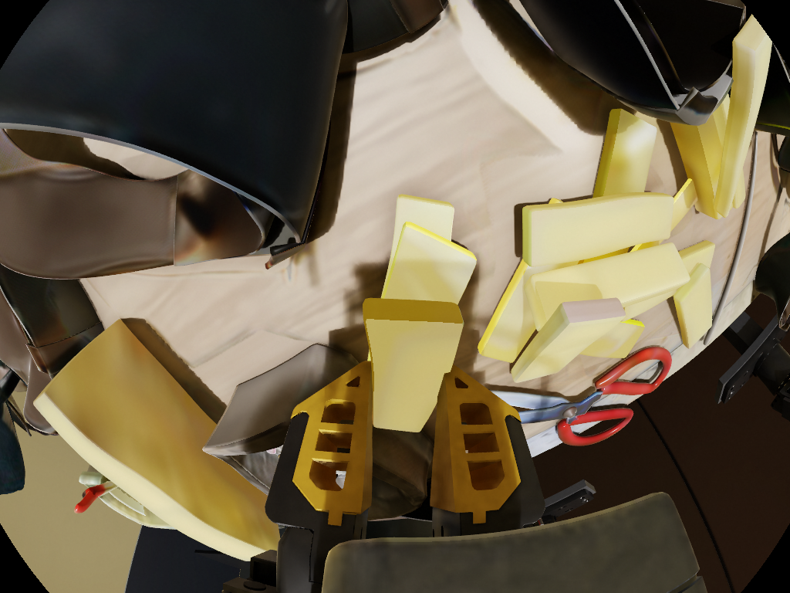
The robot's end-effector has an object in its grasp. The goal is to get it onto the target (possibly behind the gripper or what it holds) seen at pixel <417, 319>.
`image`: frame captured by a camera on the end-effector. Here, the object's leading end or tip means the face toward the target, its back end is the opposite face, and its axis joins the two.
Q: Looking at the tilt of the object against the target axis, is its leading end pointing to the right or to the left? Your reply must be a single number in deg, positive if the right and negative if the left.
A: 5.5
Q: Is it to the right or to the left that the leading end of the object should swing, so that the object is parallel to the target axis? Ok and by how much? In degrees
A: Left, 5.5°
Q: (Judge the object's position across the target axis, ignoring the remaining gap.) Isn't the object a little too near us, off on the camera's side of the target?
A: No
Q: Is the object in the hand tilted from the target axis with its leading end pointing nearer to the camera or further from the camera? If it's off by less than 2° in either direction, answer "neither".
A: Nearer
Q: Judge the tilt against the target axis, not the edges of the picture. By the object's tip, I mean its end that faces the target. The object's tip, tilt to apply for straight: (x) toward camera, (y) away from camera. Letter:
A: y
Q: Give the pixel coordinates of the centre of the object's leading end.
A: (404, 375)
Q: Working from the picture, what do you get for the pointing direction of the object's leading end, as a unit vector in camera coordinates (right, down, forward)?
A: [0.01, -0.72, 0.70]
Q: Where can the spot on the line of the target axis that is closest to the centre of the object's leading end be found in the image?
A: (420, 337)
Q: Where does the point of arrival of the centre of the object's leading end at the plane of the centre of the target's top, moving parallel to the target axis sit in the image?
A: (402, 356)
